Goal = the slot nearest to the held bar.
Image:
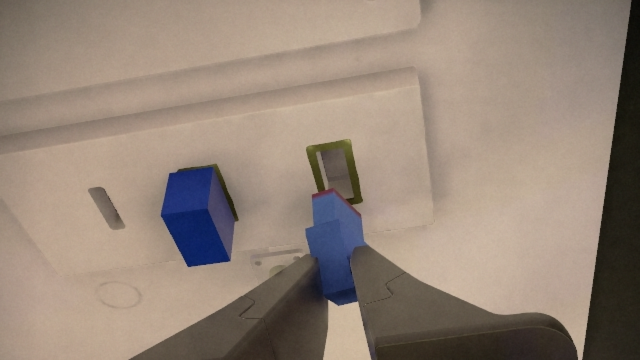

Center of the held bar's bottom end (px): (337, 205)
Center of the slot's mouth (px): (335, 176)
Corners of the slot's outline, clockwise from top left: (314, 152), (343, 147), (354, 199), (328, 203)
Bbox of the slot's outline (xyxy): [314, 147, 354, 203]
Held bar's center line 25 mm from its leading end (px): (345, 292)
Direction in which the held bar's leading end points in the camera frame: [-0.07, -0.86, 0.51]
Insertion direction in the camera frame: [-0.02, -0.69, 0.73]
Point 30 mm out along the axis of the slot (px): (339, 263)
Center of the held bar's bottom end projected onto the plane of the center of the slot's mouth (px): (336, 192)
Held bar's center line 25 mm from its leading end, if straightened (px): (340, 278)
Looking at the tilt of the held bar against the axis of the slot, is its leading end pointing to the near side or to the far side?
Near side
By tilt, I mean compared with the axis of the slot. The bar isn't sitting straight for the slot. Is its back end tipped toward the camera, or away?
Away
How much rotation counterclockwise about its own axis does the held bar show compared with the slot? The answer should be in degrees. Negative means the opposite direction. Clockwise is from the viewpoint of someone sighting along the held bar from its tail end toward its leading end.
16.6
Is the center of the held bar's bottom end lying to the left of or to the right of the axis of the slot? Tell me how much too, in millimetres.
Right, 0.1 mm
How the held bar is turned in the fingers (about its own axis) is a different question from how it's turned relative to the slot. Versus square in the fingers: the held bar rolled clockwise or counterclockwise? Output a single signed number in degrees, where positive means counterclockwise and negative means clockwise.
16.1
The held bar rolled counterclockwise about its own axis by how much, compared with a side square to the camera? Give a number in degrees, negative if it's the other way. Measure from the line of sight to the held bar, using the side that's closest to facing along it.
22.9
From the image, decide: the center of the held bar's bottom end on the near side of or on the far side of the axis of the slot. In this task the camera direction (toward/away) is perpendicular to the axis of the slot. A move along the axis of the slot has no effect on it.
Far side
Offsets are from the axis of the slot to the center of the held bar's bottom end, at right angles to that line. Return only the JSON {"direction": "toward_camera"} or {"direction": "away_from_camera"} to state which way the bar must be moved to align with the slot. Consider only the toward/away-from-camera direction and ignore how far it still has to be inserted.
{"direction": "toward_camera"}
